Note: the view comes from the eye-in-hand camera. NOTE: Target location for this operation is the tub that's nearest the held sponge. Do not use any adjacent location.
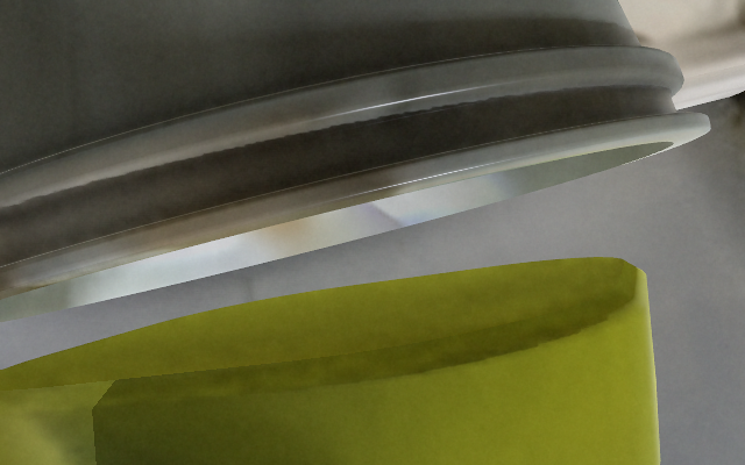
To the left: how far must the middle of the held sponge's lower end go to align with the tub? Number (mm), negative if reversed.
-1
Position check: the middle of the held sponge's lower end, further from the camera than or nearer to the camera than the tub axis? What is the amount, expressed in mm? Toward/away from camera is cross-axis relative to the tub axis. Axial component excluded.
Hard to tell from this view: probably between 35 mm nearer and 16 mm nearer. I'd look again from closer, or from another side.
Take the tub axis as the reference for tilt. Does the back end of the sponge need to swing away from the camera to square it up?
No
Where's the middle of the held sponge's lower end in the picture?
[323, 309]
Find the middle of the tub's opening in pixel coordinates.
[310, 237]
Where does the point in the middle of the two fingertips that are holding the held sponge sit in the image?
[361, 329]
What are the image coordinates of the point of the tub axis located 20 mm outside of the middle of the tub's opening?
[339, 349]
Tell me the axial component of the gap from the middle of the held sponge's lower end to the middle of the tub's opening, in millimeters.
11 mm
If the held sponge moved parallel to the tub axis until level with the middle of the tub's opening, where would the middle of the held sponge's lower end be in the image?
[302, 232]
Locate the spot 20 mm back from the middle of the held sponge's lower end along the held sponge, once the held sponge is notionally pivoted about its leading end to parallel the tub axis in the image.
[359, 446]
